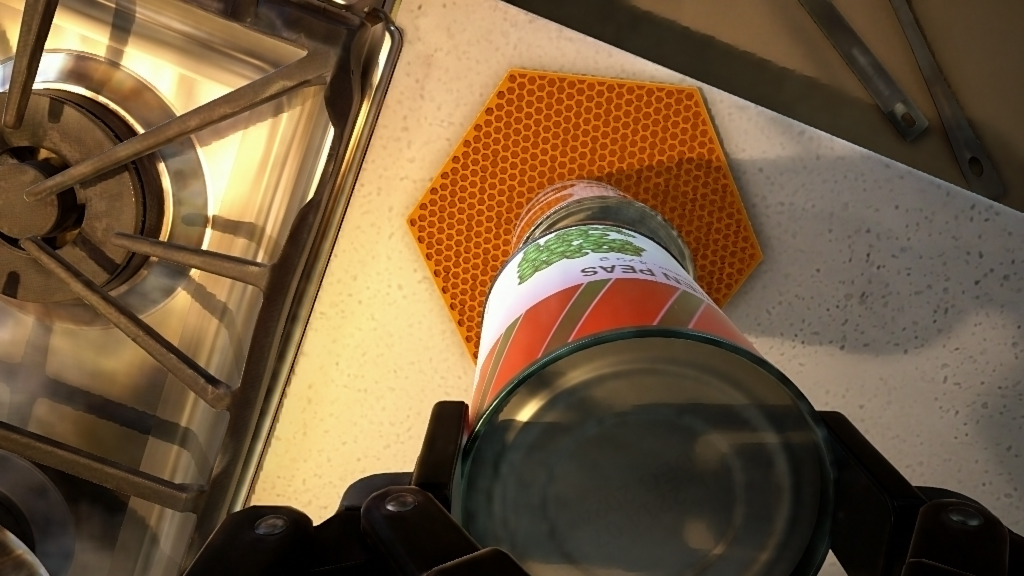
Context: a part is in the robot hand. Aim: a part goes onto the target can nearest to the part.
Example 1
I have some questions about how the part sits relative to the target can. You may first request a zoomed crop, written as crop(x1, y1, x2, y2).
crop(310, 106, 780, 576)
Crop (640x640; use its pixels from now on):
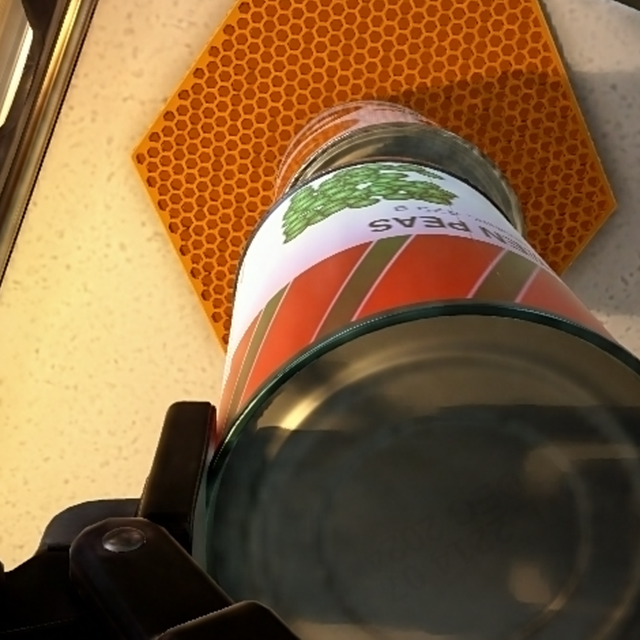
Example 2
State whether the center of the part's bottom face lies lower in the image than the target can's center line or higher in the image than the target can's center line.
lower
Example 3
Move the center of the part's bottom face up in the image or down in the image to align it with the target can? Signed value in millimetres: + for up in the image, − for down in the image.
5.8
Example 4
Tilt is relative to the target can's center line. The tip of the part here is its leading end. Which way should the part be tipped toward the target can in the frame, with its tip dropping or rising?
dropping
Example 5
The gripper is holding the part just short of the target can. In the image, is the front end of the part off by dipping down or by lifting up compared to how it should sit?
up
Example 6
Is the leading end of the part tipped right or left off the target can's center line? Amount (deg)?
0°
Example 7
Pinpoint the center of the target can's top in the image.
(397, 251)
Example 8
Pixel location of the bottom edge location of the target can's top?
(394, 374)
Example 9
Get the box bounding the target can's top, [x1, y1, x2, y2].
[268, 121, 526, 374]
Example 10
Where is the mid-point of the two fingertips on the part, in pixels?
(433, 441)
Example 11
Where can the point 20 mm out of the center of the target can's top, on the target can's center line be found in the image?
(405, 266)
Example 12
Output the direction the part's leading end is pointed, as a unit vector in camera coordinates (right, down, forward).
[0.01, -0.26, 0.96]
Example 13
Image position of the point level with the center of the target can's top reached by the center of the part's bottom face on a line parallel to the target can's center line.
(370, 271)
